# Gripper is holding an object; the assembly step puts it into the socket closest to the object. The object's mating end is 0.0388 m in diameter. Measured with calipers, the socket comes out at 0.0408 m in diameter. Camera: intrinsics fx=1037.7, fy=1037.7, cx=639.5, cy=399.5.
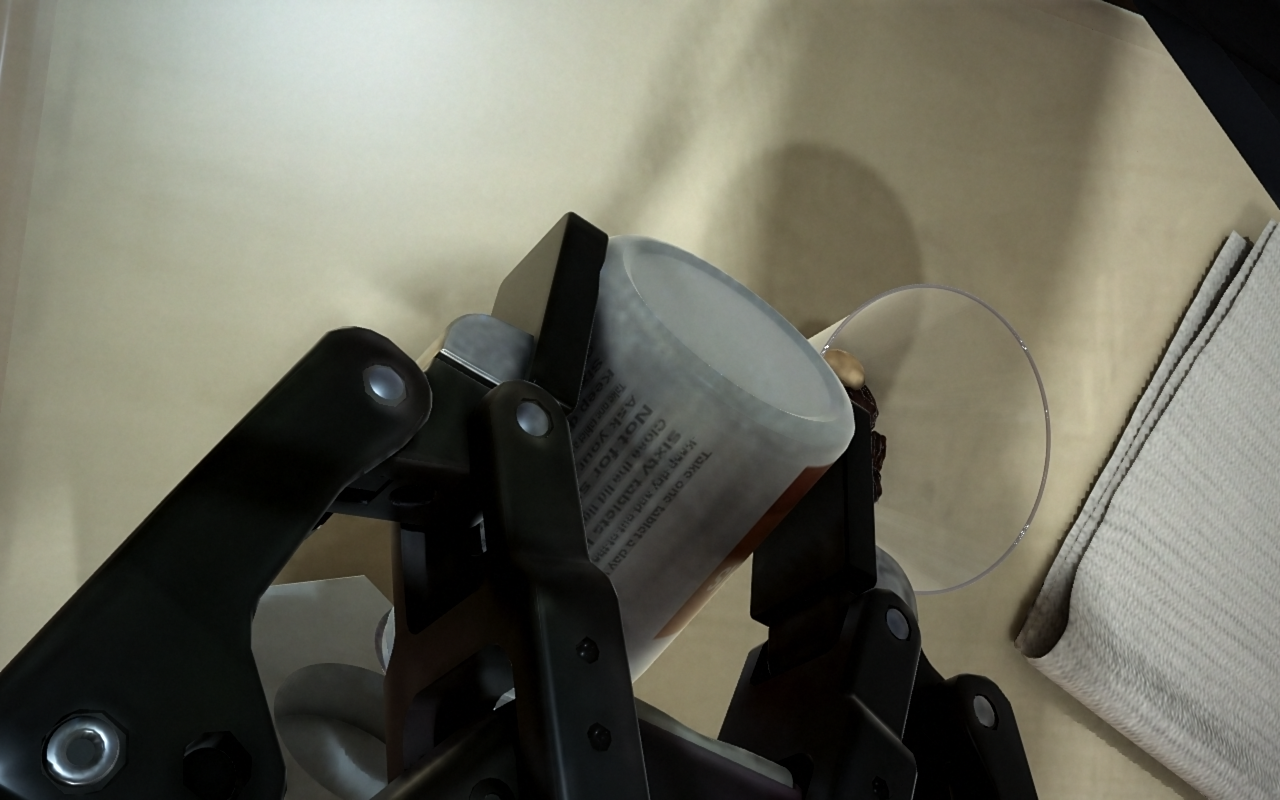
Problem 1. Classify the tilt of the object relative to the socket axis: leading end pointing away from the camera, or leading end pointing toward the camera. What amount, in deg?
Away, 12°

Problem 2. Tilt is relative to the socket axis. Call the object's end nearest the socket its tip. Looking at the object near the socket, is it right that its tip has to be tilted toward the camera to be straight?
Yes

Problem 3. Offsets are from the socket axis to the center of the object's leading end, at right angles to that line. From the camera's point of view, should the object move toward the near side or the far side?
Toward the near side.
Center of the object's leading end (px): (465, 670)
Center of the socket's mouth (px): (374, 735)
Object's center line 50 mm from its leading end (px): (607, 490)
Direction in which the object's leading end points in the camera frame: [-0.56, 0.72, 0.41]
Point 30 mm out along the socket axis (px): (451, 614)

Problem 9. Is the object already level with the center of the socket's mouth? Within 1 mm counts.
No
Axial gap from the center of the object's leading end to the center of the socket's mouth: 20.7 mm
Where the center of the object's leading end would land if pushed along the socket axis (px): (412, 751)
